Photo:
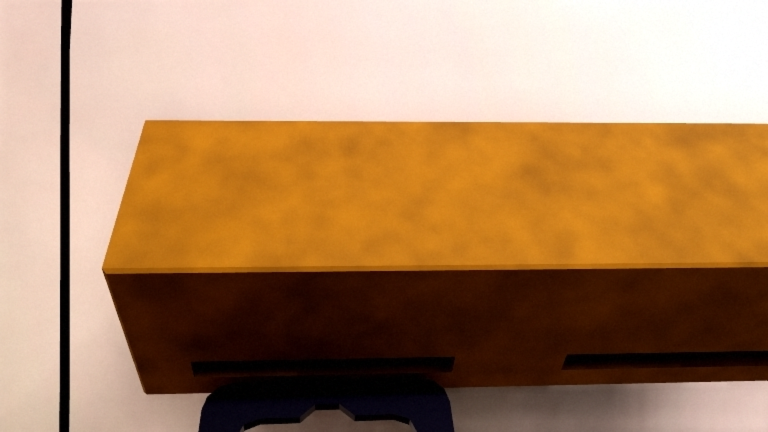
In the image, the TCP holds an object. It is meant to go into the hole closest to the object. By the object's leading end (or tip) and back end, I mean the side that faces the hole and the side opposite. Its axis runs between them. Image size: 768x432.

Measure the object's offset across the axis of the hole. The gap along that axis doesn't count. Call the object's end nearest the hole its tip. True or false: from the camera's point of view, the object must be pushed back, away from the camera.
False
